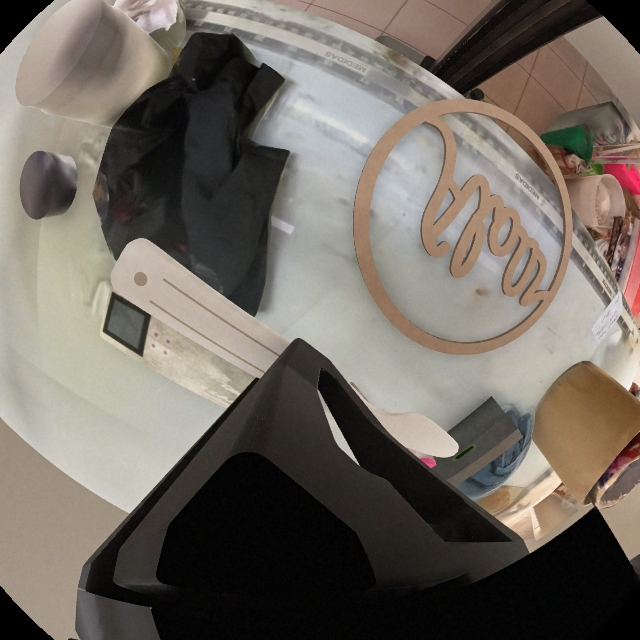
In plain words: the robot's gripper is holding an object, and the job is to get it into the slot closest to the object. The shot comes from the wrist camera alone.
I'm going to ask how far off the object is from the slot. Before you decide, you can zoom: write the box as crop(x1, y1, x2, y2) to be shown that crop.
crop(400, 400, 500, 500)
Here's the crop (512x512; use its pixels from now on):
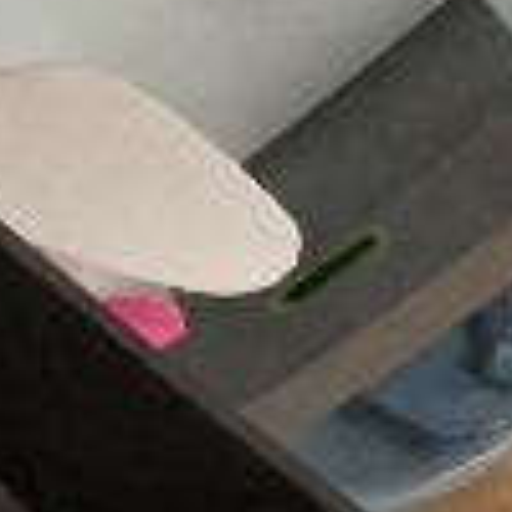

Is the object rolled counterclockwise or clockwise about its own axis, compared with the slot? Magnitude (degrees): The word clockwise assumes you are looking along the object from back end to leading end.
Counterclockwise, 6°

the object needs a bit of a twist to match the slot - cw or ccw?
cw
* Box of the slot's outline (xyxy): [281, 233, 377, 306]
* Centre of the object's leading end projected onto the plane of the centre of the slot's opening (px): (361, 319)
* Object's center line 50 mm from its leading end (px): (104, 181)

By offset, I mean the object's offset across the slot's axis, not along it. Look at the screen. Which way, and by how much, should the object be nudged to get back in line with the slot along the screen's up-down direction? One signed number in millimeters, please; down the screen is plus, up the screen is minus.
-9 mm

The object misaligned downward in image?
Yes
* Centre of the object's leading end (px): (281, 272)

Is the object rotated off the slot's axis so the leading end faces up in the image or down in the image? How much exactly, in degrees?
Up, 1°
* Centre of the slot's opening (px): (329, 270)
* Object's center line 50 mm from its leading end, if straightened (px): (106, 168)
